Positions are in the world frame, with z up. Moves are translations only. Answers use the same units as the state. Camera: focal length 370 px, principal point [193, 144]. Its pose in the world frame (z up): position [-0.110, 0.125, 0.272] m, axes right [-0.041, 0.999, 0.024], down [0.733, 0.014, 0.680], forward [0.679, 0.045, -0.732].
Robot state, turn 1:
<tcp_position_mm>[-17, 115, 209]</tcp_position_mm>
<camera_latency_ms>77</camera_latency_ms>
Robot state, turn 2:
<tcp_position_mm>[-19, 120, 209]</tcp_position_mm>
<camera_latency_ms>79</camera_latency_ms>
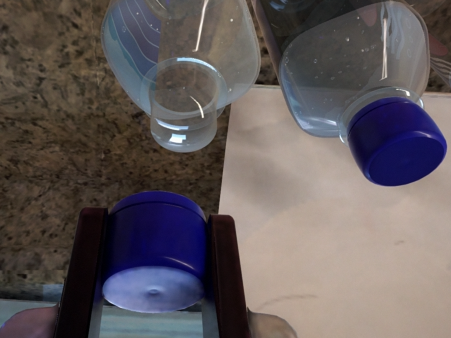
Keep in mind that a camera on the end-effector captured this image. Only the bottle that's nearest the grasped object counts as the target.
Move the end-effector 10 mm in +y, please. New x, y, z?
[-19, 130, 209]
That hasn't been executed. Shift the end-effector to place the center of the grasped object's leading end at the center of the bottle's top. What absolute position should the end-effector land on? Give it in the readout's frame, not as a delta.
[-29, 128, 178]
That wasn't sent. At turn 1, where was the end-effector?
[-17, 115, 209]
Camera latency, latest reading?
79 ms
